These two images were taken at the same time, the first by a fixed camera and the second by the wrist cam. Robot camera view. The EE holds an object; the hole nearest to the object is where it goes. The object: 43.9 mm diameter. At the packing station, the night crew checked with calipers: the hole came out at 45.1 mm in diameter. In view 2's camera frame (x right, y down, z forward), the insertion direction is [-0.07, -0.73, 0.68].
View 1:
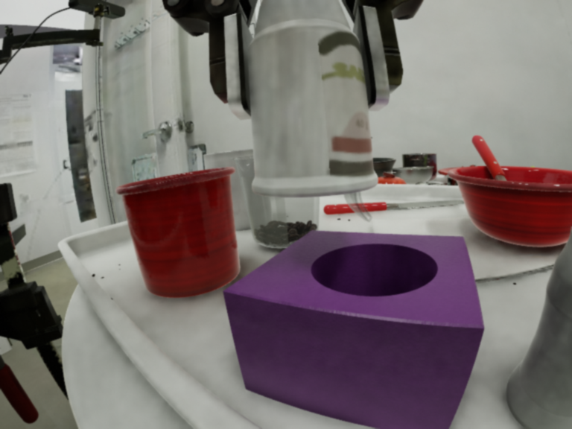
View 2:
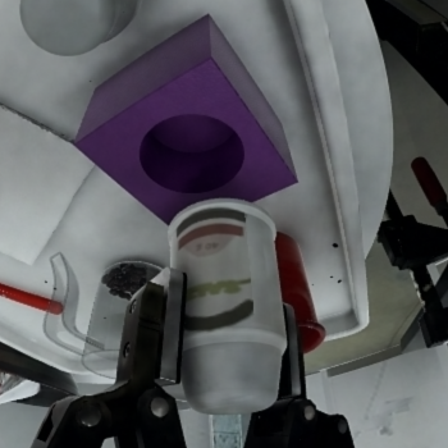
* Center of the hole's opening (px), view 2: (191, 157)
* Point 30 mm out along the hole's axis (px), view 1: (372, 179)
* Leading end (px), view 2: (221, 233)
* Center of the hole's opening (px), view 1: (374, 264)
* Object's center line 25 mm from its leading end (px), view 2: (225, 286)
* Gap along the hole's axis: 28 mm
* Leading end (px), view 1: (315, 187)
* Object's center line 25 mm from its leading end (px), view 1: (310, 115)
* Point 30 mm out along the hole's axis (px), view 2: (191, 211)
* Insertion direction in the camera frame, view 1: [0.10, 0.97, 0.21]
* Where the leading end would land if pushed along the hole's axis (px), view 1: (320, 261)
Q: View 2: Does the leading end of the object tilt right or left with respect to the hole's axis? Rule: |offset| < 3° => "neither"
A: neither
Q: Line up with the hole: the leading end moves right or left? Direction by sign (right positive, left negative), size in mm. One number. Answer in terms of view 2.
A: -12
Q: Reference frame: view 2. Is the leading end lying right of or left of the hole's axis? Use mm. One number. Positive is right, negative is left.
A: 12
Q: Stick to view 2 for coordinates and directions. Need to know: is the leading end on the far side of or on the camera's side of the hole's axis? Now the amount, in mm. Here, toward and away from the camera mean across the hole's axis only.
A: 17 mm to the far side
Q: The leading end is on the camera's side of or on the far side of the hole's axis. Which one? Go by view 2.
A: Far side
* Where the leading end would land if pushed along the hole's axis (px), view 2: (218, 184)
